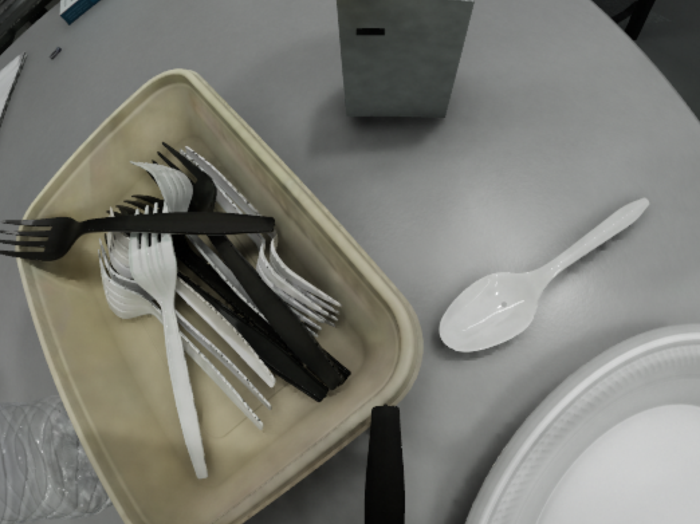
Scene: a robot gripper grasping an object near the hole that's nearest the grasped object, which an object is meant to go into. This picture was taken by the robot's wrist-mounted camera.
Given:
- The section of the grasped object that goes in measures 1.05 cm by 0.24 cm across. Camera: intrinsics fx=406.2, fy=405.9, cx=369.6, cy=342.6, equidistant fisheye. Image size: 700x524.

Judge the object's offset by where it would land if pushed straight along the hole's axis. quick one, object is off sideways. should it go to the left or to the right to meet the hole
to the left
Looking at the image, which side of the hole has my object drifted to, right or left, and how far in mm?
Right, 4 mm
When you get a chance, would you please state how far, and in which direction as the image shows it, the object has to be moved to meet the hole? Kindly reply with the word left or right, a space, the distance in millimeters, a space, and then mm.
left 4 mm
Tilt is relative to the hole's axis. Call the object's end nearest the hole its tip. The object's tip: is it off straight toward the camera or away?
Toward, by 3°.
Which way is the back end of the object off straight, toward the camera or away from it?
Away from the camera, by 3°.
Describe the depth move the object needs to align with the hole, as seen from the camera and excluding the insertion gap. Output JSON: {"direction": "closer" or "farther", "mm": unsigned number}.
{"direction": "farther", "mm": 3}
